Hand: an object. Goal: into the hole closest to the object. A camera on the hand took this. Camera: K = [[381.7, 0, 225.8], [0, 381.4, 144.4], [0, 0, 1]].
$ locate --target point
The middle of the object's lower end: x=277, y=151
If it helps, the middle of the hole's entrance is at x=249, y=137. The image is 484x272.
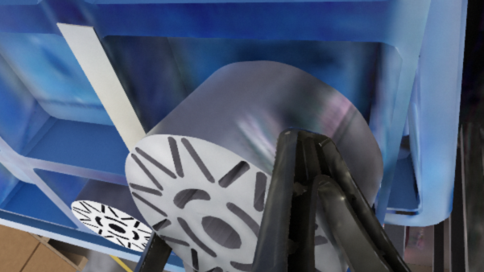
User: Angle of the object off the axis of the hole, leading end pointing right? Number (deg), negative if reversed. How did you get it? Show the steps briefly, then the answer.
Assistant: Leading end at x=277, y=151
30 mm back along its center line: x=238, y=208
If it were straight, that would be at x=255, y=221
The difference has a component of 20.8 px left
At about 3.1 px/mm, that's 20.8 / 3.1 = 6.7 mm
Its tail end leans asin(6.7 / 30) = 13° that way, so its leading end points right
=> 13
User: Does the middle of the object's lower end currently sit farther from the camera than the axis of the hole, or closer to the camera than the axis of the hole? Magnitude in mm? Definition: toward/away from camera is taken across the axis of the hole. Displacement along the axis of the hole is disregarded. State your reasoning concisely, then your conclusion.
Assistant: Leading end at x=277, y=151, hole at x=249, y=137
Gap along the axis ≈ 13.1 mm
Pushed straight in, it lands at x=286, y=125
Its miss has a component of 23.2 px closer to the camera
Scale that way ≈ 1.54 px/mm
Offset = 23.2 / 1.54 = 15.1 mm
=> closer, 15.1 mm
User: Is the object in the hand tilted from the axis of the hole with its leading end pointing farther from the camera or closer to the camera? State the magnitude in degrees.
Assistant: farther, 6°
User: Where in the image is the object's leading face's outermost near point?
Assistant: x=312, y=74
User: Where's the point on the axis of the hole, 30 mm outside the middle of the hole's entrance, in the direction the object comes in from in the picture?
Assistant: x=227, y=196
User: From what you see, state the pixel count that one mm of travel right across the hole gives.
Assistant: 2.3
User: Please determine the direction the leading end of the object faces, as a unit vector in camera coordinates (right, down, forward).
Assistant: [0.51, -0.60, 0.61]
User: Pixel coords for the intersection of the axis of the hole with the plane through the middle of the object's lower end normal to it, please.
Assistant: x=240, y=161
